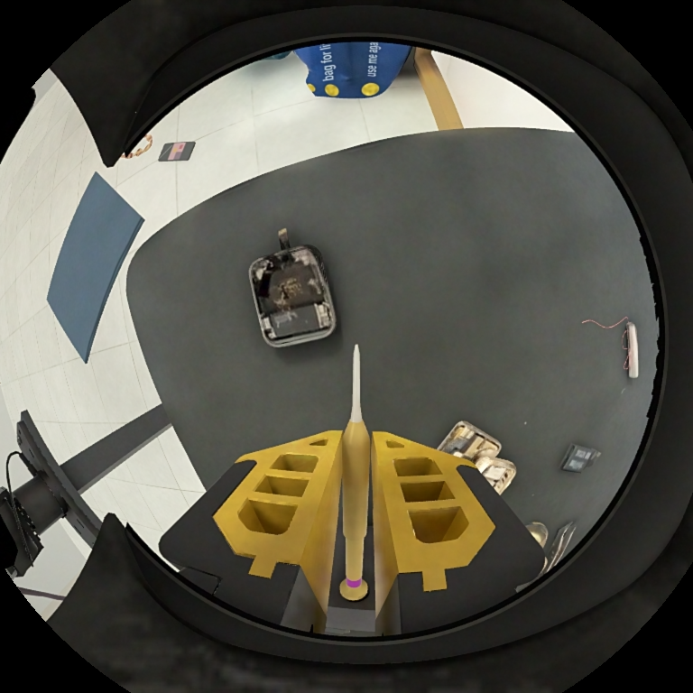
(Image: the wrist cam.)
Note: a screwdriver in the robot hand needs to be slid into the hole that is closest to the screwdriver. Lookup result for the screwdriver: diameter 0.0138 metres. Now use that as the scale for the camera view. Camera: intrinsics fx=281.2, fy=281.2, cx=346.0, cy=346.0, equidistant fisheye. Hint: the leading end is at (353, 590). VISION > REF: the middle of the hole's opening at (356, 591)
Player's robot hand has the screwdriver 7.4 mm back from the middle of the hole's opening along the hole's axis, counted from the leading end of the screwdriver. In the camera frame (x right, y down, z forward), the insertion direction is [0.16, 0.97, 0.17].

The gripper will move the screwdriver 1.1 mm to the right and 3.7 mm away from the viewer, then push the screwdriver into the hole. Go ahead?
No. Swing the screwdriver's back end 9° to the left, pivoting on its leading end. Then make that move, and slide it straight in.
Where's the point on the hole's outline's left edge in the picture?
(342, 594)
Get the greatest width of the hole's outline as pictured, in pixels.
28 px
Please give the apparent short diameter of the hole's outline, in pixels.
21 px
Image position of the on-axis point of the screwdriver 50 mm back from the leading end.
(354, 531)
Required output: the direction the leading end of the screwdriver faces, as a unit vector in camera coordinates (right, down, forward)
[0.00, 0.99, 0.15]
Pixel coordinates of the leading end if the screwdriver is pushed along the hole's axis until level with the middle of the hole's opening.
(355, 596)
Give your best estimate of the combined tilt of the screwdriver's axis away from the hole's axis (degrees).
9°
